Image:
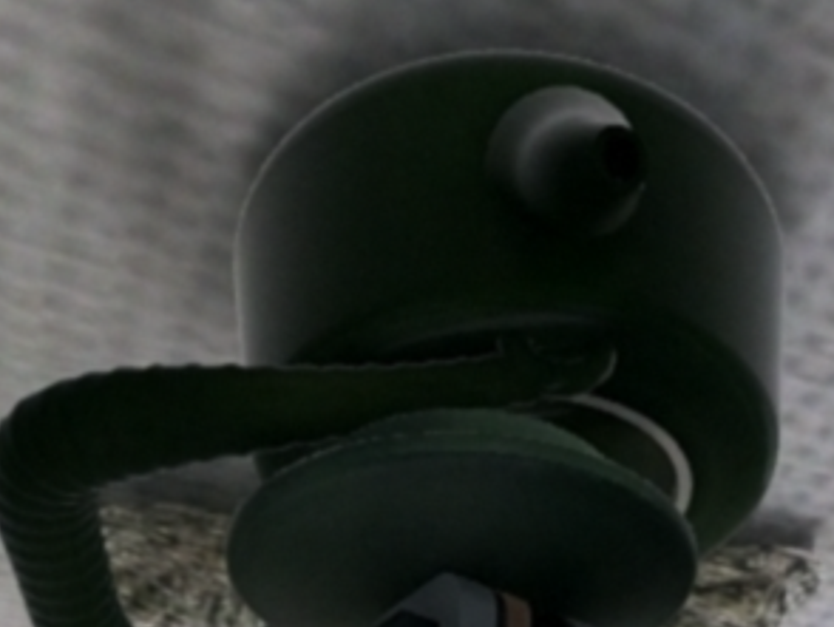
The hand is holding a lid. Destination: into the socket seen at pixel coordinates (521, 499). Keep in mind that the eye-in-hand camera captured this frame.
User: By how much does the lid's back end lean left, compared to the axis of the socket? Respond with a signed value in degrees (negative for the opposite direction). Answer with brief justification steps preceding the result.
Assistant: Leading end at [470, 501]
10 mm back along its center line: [468, 564]
If it were straight, that would be at [469, 563]
The difference has a component of 1.3 px left
At about 7.58 px/mm, that's 1.3 / 7.58 = 0.2 mm
Its back end leans asin(0.2 / 10) = 1° that way, so its leading end points right
=> +1
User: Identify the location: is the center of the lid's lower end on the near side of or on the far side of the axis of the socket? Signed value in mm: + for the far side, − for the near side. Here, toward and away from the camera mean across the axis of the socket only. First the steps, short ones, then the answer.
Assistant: Leading end at [470, 501], socket at [521, 499]
Gap along the axis ≈ 17.7 mm
Pushed straight in, it lands at [470, 401]
Its miss has a component of 97.6 px to the near side
Scale that way ≈ 3.87 px/mm
Offset = 97.6 / 3.87 = 25.2 mm
=> -25.2
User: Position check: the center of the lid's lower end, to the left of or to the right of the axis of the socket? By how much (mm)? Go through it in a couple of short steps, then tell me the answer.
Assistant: Leading end at [470, 501], socket at [521, 499]
Gap along the axis ≈ 17.7 mm
Pushed straight in, it lands at [470, 401]
Its miss has a component of 50.0 px left
Scale that way ≈ 6.46 px/mm
Offset = 50.0 / 6.46 = 7.7 mm
=> 7.7 mm left
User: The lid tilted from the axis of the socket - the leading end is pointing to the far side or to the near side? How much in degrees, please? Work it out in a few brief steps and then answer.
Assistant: If it were straight, the lid would be seen about 56° from end-on
It's seen about 57° from end-on
Its back end leans 57 - 56 = 1° to the far side, so its leading end points to the near side
=> 1° to the near side
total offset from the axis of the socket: 26.4 mm
